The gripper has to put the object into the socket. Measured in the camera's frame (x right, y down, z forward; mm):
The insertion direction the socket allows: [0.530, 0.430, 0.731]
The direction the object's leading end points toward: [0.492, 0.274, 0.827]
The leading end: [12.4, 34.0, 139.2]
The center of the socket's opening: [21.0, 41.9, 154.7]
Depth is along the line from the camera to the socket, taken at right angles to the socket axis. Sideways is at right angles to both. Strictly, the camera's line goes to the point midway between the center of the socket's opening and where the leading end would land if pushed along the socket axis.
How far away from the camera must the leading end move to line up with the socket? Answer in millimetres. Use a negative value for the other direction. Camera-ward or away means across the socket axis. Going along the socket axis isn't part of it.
2.2
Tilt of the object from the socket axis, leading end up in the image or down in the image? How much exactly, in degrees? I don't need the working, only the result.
Up, 8°
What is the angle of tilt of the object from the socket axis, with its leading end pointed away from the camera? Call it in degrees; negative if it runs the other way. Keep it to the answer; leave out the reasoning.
8
